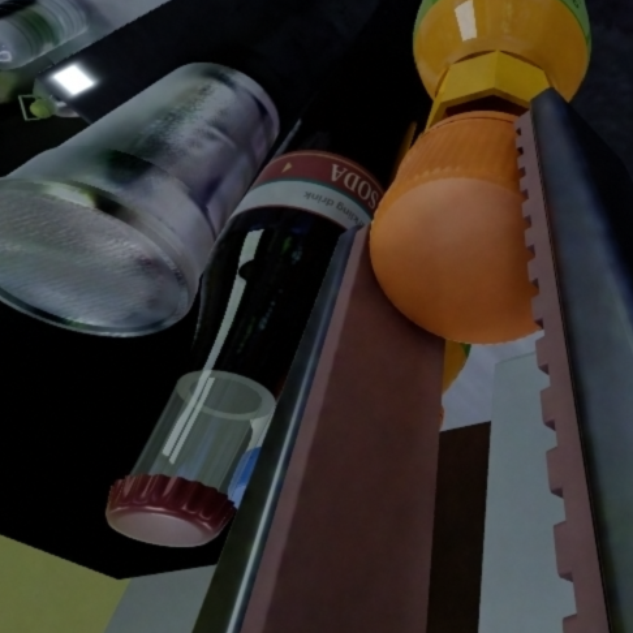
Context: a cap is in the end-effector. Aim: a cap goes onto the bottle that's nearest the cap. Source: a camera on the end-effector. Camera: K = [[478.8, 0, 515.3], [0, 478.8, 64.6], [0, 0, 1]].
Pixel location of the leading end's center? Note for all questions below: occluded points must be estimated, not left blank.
[490, 196]

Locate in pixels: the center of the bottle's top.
[491, 146]

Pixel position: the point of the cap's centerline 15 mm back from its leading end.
[472, 253]

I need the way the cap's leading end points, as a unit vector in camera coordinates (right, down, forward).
[0.12, -0.29, 0.95]

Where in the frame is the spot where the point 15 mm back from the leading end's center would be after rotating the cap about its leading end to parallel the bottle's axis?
[483, 272]

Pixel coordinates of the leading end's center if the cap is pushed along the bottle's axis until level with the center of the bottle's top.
[494, 153]

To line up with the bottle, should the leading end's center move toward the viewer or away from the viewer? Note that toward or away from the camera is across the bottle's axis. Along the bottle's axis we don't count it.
toward

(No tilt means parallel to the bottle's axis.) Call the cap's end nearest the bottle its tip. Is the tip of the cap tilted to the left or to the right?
The tip is tilted to the right.

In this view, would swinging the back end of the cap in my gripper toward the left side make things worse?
Yes

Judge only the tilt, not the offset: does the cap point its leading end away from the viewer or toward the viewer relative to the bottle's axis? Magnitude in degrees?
away, 13°

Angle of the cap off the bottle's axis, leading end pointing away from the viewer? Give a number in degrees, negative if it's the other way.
13
